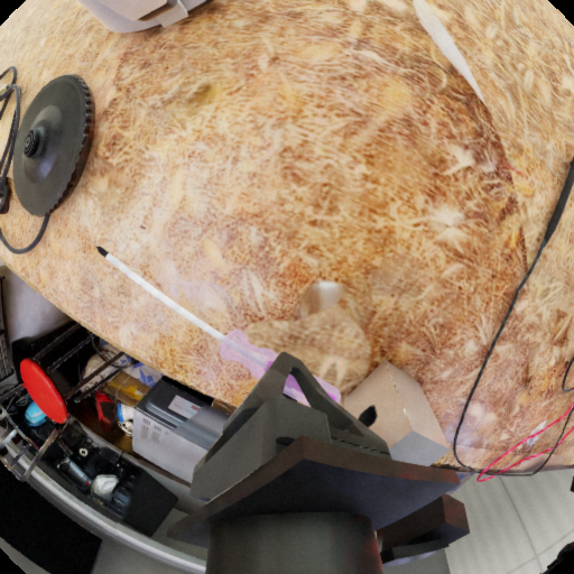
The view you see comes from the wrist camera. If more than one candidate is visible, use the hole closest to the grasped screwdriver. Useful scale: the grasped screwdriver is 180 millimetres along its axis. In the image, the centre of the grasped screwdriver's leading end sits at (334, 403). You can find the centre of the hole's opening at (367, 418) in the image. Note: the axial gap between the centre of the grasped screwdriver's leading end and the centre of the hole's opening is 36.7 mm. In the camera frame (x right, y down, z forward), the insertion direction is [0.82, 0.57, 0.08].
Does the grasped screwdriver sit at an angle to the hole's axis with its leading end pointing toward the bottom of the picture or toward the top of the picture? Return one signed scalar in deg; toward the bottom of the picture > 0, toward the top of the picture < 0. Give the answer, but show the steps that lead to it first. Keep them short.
Leading end at (334, 403)
50 mm back along its center line: (267, 366)
If it were straight, that would be at (269, 363)
The difference has a component of 2.8 px toward the bottom of the picture
At about 1.68 px/mm, that's 2.8 / 1.68 = 1.7 mm
Its rear end leans asin(1.7 / 50) = 2° that way, so its leading end points toward the top of the picture
=> -2
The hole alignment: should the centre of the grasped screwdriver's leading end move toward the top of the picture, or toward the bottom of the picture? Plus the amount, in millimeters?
1.5 mm up
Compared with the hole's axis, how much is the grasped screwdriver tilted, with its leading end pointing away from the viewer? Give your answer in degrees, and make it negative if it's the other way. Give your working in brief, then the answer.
If it were straight, the grasped screwdriver would be seen about 63° from end-on
It's seen about 62° from end-on
Its rear end leans 63 - 62 = 1° toward the viewer, so its leading end points away from the viewer
=> 1
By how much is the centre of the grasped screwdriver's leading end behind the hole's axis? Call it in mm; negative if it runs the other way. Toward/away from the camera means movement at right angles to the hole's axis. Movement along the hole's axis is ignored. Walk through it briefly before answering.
Leading end at (334, 403), hole at (367, 418)
Gap along the axis ≈ 36.7 mm
Pushed straight in, it lands at (375, 425)
Its miss has a component of 10.3 px toward the viewer
Scale that way ≈ 0.79 px/mm
Offset = 10.3 / 0.79 = 13.0 mm
=> -13.0
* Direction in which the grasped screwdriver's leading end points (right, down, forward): [0.83, 0.55, 0.11]
